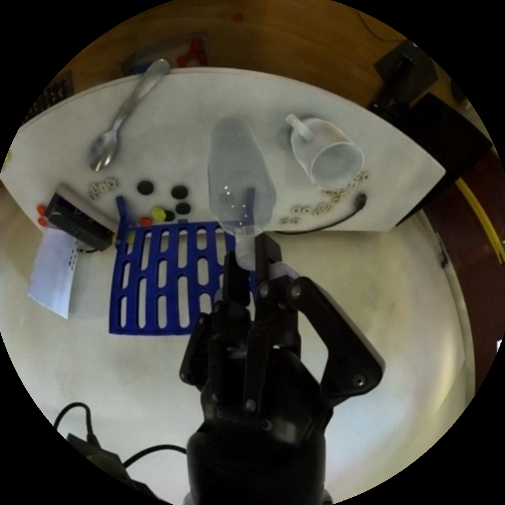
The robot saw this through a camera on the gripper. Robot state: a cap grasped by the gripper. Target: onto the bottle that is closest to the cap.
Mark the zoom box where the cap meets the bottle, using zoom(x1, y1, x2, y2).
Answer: zoom(210, 190, 310, 290)
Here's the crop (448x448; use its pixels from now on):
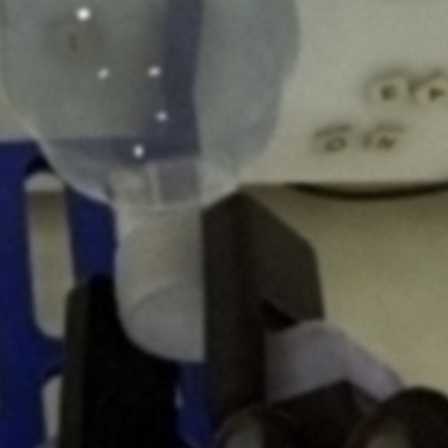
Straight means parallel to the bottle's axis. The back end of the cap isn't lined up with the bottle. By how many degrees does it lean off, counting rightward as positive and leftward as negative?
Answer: -6.5°
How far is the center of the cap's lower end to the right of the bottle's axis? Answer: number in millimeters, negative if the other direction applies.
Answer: 2
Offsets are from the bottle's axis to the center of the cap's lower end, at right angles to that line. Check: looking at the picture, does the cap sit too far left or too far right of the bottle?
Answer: Too far right
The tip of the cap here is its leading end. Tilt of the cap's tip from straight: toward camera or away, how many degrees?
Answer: Away, 8.3°
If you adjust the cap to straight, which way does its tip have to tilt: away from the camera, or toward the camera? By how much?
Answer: Toward the camera, 8.3 degrees
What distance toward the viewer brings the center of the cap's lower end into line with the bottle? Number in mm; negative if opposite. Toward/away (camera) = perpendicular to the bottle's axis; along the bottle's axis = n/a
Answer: 0
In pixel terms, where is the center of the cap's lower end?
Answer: (196, 260)
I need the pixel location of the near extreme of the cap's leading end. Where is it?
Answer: (188, 208)
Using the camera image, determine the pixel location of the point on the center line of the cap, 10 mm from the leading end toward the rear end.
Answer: (198, 309)
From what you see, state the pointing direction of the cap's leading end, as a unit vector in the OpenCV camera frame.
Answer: [-0.04, -0.81, 0.58]
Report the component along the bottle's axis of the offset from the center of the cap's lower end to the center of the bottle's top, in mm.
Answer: 5
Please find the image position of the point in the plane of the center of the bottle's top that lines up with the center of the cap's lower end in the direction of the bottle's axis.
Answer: (191, 234)
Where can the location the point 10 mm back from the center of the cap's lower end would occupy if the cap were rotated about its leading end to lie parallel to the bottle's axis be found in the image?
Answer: (206, 312)
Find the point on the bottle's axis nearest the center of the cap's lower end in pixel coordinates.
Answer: (187, 263)
